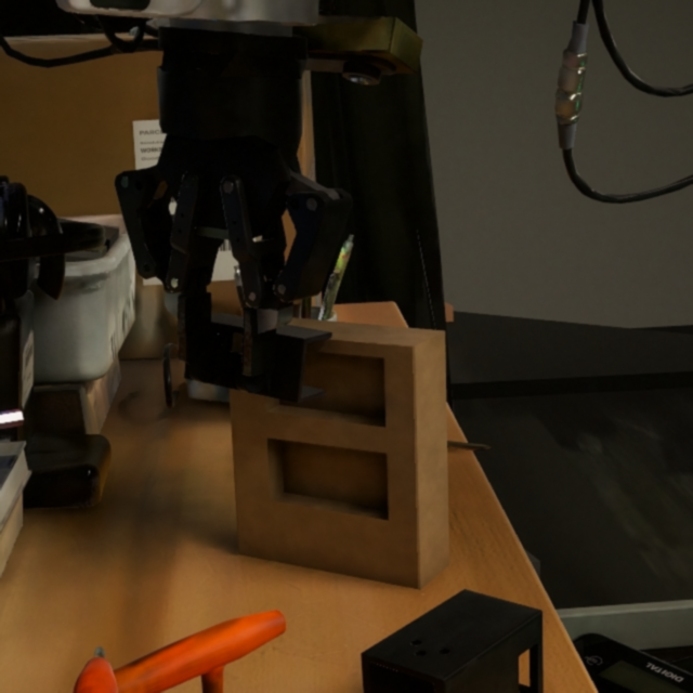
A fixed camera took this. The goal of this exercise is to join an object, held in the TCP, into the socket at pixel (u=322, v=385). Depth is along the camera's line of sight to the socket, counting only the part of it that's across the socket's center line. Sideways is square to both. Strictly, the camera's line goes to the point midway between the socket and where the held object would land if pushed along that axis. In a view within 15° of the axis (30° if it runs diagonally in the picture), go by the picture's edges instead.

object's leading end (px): [272, 352]
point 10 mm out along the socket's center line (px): [313, 390]
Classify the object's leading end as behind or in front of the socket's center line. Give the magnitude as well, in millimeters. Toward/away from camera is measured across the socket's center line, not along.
behind, 19 mm
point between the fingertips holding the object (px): [226, 368]
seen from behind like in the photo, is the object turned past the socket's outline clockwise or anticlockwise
clockwise
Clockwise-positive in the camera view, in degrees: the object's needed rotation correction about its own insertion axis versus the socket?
-5°
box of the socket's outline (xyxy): [262, 345, 386, 427]
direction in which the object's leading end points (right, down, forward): [0.48, -0.10, 0.87]
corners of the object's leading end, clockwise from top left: [219, 311], [332, 332], [326, 395], [214, 371]
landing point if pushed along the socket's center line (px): [276, 350]
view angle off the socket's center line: 34°
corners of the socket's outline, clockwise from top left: [262, 345], [383, 358], [386, 427], [265, 411]
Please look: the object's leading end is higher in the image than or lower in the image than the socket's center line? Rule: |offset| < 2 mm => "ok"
higher
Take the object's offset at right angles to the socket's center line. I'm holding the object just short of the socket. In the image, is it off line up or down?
up
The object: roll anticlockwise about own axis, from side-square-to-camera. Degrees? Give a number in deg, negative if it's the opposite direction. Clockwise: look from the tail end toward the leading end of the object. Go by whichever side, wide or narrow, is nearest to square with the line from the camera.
-19
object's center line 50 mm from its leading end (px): [222, 362]
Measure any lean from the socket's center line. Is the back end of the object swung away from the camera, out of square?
No
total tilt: 7°
